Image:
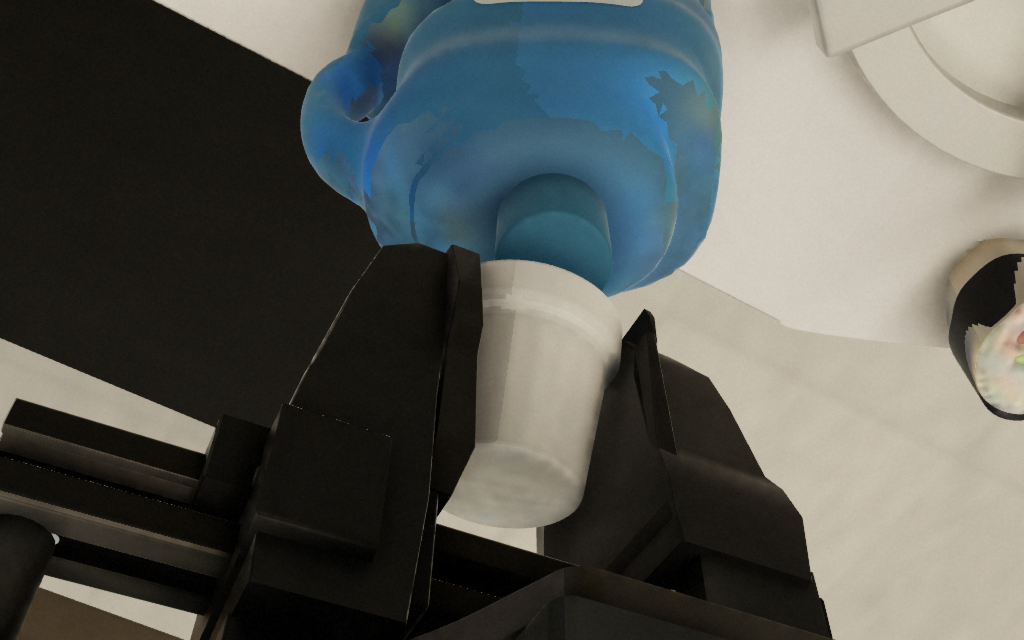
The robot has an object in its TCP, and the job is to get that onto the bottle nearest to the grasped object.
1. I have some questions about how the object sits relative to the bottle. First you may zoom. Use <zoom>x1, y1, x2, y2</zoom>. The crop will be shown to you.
<zoom>300, 90, 780, 570</zoom>
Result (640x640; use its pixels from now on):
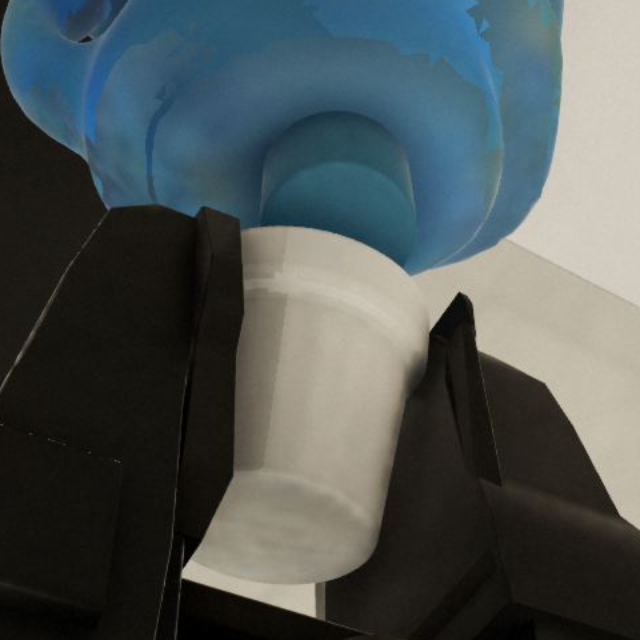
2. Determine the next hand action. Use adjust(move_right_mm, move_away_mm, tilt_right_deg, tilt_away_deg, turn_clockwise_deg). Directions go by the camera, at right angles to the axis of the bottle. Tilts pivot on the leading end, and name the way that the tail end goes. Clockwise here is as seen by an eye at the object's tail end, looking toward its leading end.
adjust(4.0, -4.0, 7, -20, 0)
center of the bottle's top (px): [338, 234]
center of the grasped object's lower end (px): [297, 311]
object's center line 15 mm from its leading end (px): [278, 444]
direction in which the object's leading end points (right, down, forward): [0.12, -0.78, 0.62]
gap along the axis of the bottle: 8 mm
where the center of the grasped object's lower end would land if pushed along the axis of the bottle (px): [297, 270]
